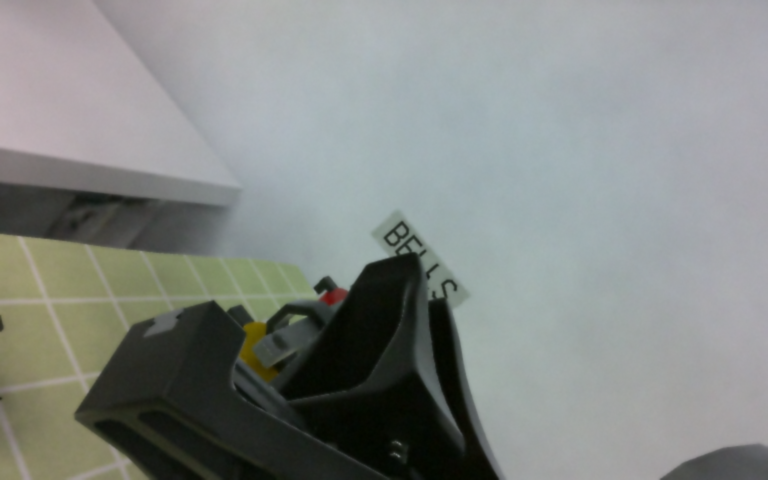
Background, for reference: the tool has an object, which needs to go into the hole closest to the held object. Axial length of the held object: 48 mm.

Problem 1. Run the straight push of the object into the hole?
No. Tilt the object's rear end 15° toward the top of the picture and 3° to the near side, pivoting on its leading end. Shift the object 7.3 mm toward the top of the picture. Then slide it straight in.

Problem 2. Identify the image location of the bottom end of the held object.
(297, 354)

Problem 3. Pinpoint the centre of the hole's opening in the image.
(280, 342)

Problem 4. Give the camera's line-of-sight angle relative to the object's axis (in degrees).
65°

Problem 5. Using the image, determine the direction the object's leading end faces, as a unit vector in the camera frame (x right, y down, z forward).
[-0.88, 0.44, 0.20]

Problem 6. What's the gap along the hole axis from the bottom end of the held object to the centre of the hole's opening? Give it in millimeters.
1.9 mm

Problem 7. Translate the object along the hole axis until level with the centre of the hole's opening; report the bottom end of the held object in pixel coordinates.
(294, 357)
